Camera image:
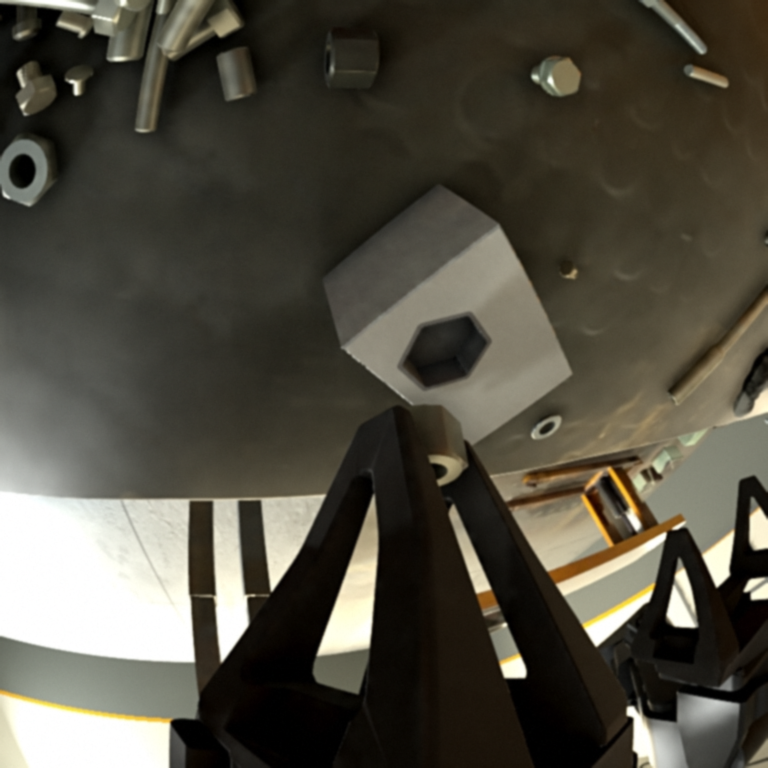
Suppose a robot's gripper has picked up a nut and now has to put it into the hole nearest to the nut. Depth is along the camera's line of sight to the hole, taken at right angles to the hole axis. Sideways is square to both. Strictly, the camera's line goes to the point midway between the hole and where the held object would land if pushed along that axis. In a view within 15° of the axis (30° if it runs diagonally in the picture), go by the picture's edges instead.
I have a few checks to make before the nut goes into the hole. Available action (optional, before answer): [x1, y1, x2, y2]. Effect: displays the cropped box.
[310, 290, 530, 510]
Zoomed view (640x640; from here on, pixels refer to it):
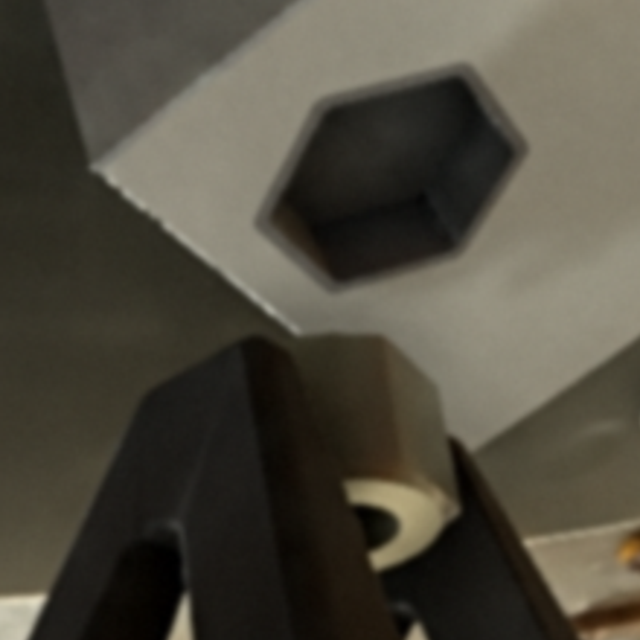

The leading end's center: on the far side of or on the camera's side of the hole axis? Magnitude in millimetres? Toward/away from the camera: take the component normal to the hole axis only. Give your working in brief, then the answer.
Leading end at [321, 392], hole at [396, 185]
Gap along the axis ≈ 7.0 mm
Pushed straight in, it lands at [296, 334]
Its miss has a component of 87.8 px away from the camera
Scale that way ≈ 8.03 px/mm
Offset = 87.8 / 8.03 = 10.9 mm
So: far side, 10.9 mm

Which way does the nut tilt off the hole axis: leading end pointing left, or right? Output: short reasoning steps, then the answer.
Leading end at [321, 392]
10 mm back along its center line: [332, 496]
If it were straight, that would be at [360, 485]
The difference has a component of 30.5 px left
At about 12.68 px/mm, that's 30.5 / 12.68 = 2.4 mm
Its rear end leans asin(2.4 / 10) = 14° that way, so its leading end points right
So: right
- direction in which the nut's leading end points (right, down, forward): [-0.04, -0.76, 0.64]
